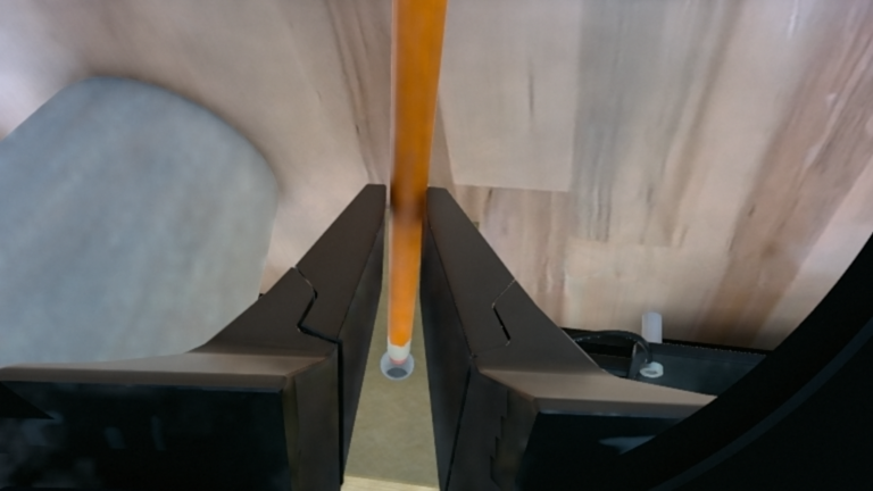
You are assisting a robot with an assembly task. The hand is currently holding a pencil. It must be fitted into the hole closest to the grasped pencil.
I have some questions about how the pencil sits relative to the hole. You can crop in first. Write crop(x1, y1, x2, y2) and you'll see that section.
crop(330, 290, 460, 420)
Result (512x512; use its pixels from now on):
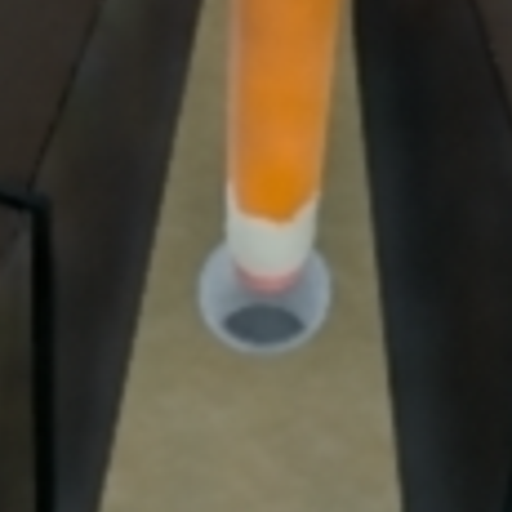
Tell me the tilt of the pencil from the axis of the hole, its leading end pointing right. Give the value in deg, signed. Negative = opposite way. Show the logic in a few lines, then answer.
Leading end at (268, 258)
30 mm back along its center line: (276, 131)
If it were straight, that would be at (276, 101)
The difference has a component of 1.7 px right
At about 13.45 px/mm, that's 1.7 / 13.45 = 0.1 mm
Its back end leans asin(0.1 / 30) = 0° that way
Answer: 0
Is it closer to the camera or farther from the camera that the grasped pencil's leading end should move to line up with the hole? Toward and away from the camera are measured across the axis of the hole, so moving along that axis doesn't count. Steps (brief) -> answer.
Leading end at (268, 258), hole at (264, 290)
Gap along the axis ≈ 11.4 mm
Pushed straight in, it lands at (266, 308)
Its miss has a component of 18.3 px closer to the camera
Scale that way ≈ 10.63 px/mm
Offset = 18.3 / 10.63 = 1.7 mm
Answer: farther
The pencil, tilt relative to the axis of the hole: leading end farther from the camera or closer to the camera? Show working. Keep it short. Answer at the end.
If it were straight, the pencil would be seen about 23° from end-on
It's seen about 18° from end-on
Its back end leans 23 - 18 = 5° closer to the camera, so its leading end points farther from the camera
Answer: farther
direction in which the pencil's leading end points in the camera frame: [-0.07, 0.47, 0.88]
